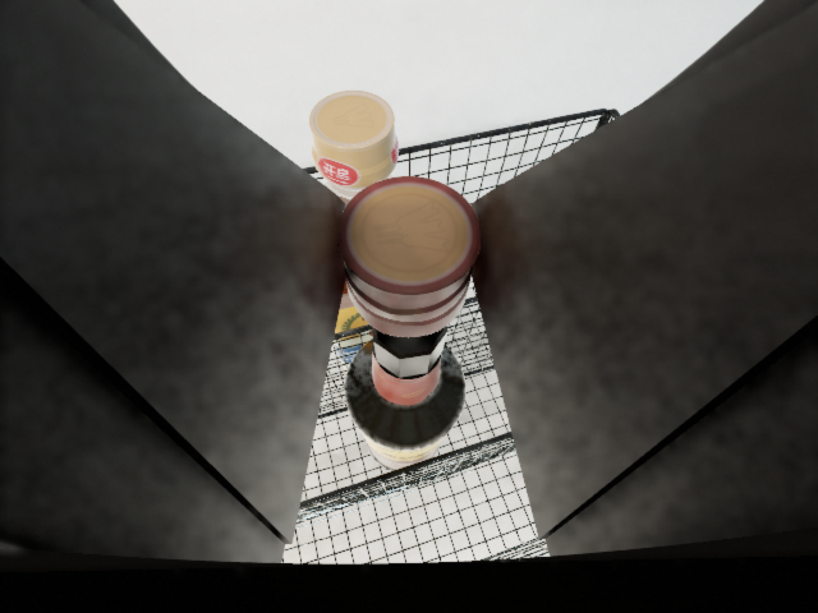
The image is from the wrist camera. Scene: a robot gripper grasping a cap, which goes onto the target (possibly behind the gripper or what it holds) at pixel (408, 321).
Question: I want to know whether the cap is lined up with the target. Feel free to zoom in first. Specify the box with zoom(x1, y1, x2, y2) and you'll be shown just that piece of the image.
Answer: zoom(300, 190, 520, 410)
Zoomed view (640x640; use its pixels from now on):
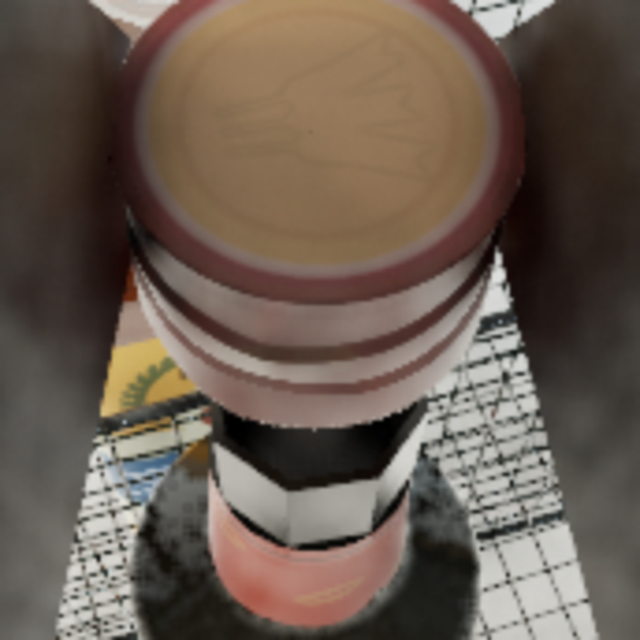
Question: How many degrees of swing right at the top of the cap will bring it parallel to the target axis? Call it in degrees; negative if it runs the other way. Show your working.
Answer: Bottom at (313, 276)
20 mm back along its center line: (315, 150)
If it were straight, that would be at (317, 148)
The difference has a component of 1.7 px left
At about 12.88 px/mm, that's 1.7 / 12.88 = 0.1 mm
Its top leans asin(0.1 / 20) = 0° that way
So: 0
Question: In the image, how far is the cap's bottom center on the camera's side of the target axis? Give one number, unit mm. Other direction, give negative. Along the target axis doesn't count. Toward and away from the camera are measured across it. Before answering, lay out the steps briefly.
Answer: Bottom at (313, 276), target at (315, 383)
Gap along the axis ≈ 29.3 mm
Pushed straight on, it lands at (309, 403)
Its miss has a component of 19.9 px closer to the camera
Scale that way ≈ 7.89 px/mm
Offset = 19.9 / 7.89 = 2.5 mm
So: 2.5
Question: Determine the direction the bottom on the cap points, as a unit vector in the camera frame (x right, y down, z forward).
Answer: [-0.01, 0.44, 0.90]
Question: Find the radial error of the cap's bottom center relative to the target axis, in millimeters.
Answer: 2.6 mm
